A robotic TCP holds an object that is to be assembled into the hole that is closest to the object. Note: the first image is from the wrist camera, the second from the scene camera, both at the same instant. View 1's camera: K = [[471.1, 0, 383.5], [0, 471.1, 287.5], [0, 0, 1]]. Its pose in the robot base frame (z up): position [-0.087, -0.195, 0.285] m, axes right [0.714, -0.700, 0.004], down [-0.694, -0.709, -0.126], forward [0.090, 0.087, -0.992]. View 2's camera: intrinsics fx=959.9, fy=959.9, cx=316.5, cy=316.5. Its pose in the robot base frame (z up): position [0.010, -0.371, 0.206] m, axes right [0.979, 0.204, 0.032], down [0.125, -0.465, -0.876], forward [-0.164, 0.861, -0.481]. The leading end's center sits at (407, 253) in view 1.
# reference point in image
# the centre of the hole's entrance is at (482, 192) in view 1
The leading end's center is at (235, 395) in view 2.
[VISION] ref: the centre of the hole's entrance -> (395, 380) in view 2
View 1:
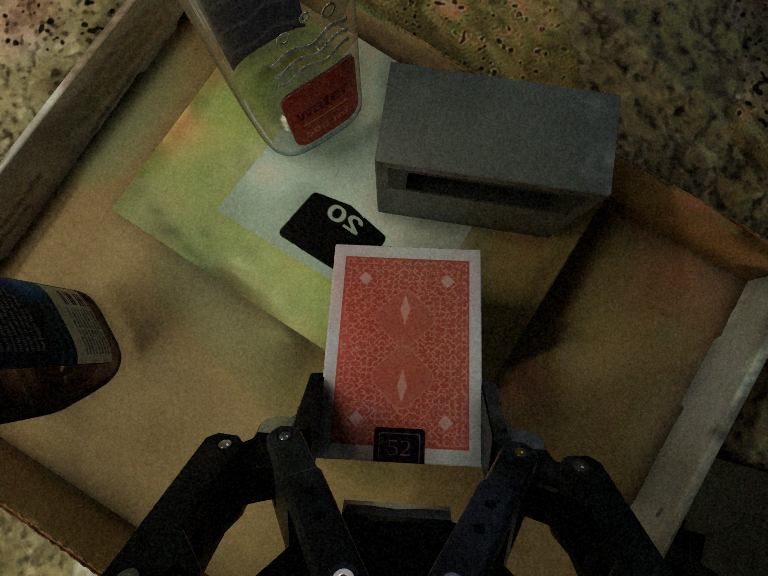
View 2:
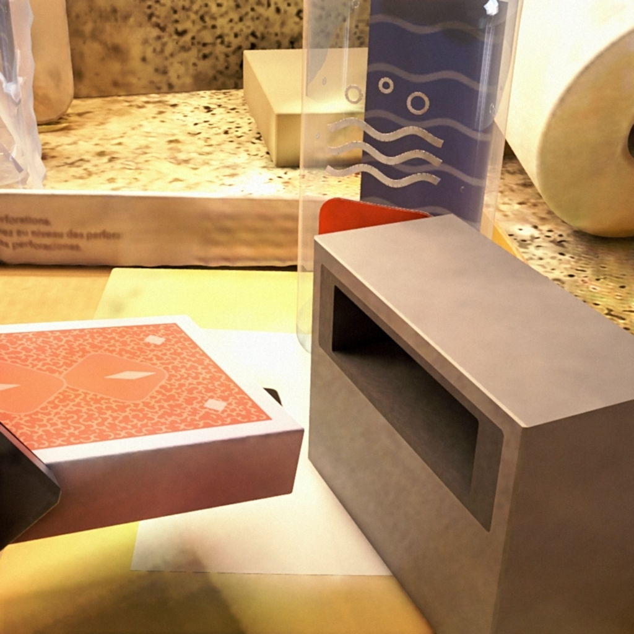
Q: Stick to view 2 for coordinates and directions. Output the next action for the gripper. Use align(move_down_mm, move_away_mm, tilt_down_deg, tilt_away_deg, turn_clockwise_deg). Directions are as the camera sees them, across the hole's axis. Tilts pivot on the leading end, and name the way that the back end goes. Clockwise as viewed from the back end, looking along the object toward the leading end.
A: align(5.0, -31.5, 5, 11, 2)
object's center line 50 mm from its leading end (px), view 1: (403, 360)
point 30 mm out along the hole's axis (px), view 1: (473, 258)
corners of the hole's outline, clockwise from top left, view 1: (407, 172), (568, 196), (551, 210), (405, 188)
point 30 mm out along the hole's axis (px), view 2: (278, 407)
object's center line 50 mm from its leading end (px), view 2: (42, 417)
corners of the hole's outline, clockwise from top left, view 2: (334, 282), (479, 420), (469, 500), (331, 351)
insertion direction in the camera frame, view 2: [0.91, -0.18, 0.38]
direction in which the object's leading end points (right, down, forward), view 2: [0.84, -0.06, 0.54]
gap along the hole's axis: 29.7 mm
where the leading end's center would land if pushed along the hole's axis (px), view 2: (340, 372)
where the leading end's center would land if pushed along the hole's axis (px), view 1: (416, 193)

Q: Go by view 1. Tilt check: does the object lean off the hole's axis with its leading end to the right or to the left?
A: left
